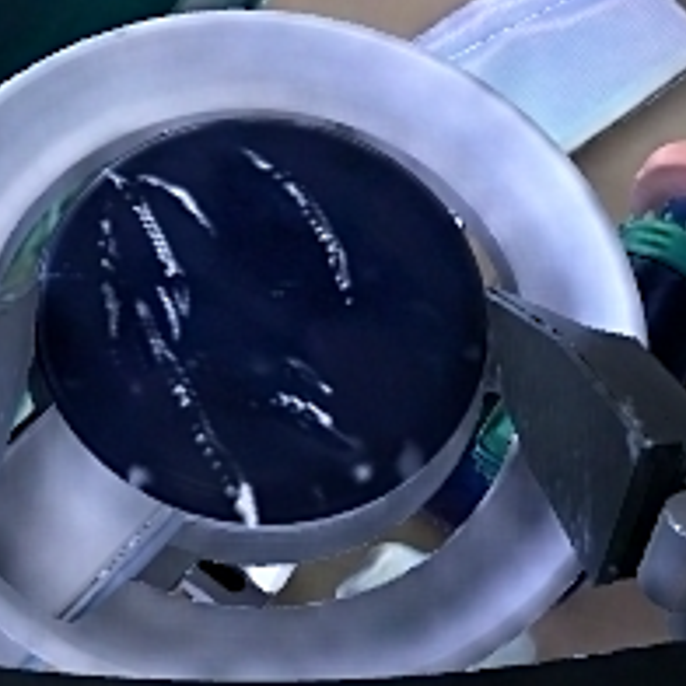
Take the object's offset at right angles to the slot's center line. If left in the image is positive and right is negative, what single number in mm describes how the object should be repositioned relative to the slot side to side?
+13.8 mm
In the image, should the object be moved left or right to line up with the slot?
Left
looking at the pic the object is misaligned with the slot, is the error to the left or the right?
to the right
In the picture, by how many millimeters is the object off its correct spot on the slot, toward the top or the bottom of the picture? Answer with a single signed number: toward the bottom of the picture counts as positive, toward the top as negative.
+4.1 mm
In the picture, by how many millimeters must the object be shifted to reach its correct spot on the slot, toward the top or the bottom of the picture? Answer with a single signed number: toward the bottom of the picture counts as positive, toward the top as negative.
-4.1 mm
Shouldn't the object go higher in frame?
Yes
